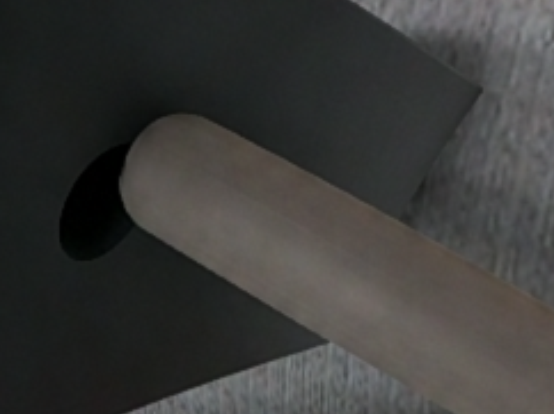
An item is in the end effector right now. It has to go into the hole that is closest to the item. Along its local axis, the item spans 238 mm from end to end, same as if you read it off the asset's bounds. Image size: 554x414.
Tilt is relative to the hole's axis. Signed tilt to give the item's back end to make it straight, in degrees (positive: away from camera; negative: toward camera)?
+1.6°
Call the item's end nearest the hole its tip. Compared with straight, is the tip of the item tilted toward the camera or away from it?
The tip is tilted 1.6° away from the camera.
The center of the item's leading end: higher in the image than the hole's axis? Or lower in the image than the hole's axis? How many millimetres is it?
Higher, 7.3 mm
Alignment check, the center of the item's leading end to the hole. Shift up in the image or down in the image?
Down
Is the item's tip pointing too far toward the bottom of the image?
Yes
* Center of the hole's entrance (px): (107, 202)
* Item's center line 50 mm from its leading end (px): (467, 329)
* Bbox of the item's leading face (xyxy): [113, 112, 184, 206]
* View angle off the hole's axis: 49.3°
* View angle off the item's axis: 48.9°
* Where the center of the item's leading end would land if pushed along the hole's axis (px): (142, 154)
